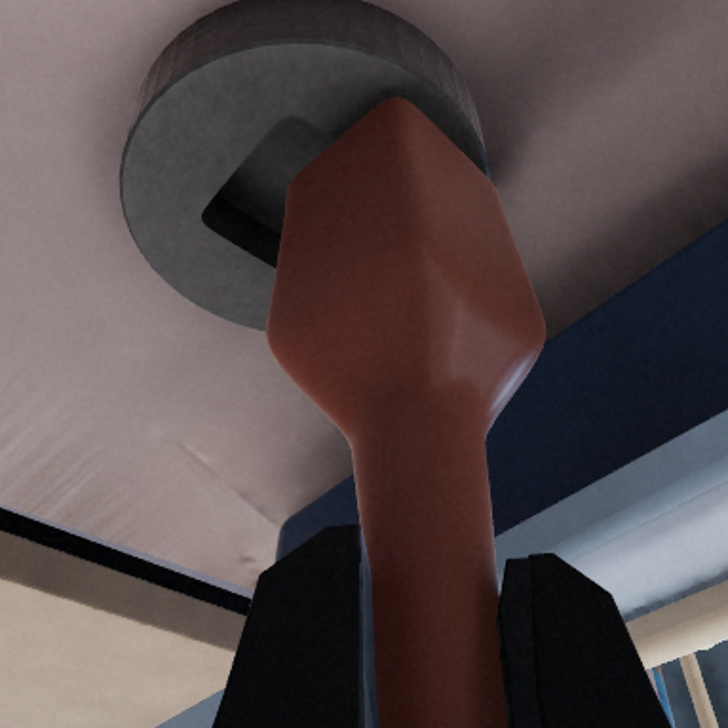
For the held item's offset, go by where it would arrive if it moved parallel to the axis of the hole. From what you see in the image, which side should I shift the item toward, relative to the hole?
The left
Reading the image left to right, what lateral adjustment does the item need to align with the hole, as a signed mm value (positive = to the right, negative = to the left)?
-16.5 mm
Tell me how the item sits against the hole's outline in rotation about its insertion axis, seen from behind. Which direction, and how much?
Clockwise, 6.8 degrees
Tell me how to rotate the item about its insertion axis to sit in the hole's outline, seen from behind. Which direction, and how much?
Counterclockwise, 6.8 degrees
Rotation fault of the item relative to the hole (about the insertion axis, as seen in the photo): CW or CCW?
CW
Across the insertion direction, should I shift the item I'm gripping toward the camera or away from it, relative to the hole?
I should shift it away from the camera.
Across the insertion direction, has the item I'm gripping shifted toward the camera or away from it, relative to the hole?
It has shifted toward the camera.
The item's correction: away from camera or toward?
Away from the camera.
